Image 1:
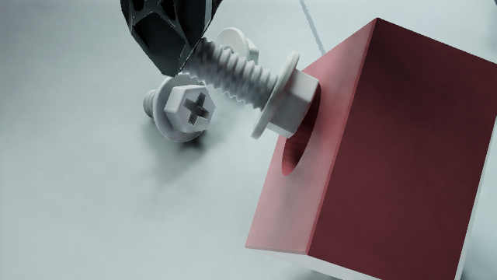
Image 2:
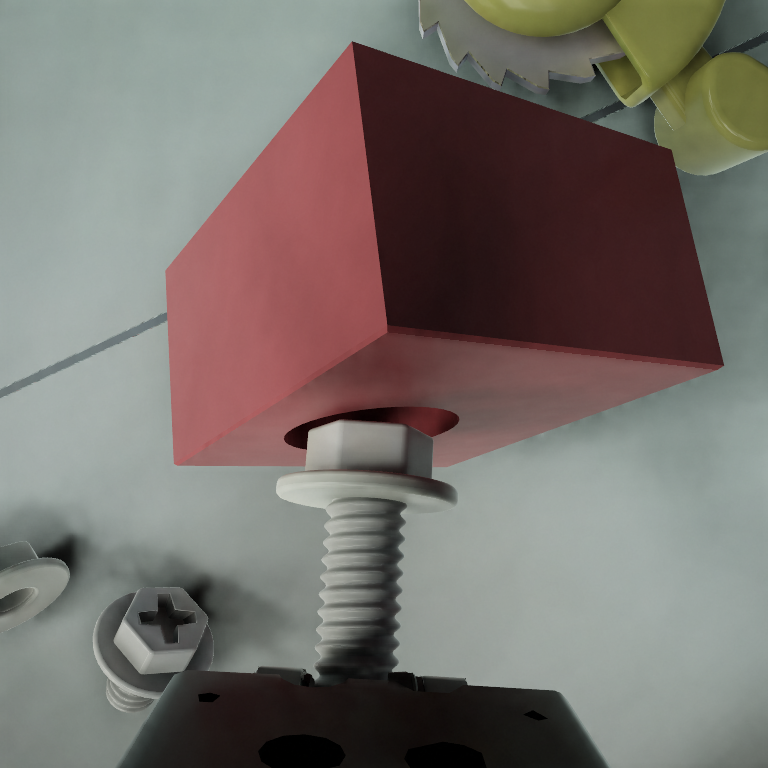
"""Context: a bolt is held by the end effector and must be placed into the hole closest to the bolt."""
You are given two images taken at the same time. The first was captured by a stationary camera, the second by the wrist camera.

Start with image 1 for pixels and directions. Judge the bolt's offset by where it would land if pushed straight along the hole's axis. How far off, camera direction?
6.1 mm too close to the camera.
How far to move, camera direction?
6.1 mm away from the camera.
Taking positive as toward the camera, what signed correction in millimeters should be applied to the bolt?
-6.1 mm
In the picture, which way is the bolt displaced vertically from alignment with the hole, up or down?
Up
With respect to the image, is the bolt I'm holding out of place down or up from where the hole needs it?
up
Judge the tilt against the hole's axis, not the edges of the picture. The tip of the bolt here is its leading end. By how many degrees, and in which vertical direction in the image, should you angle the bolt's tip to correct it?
7° up
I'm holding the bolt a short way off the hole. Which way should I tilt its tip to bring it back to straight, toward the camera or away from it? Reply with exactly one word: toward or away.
away
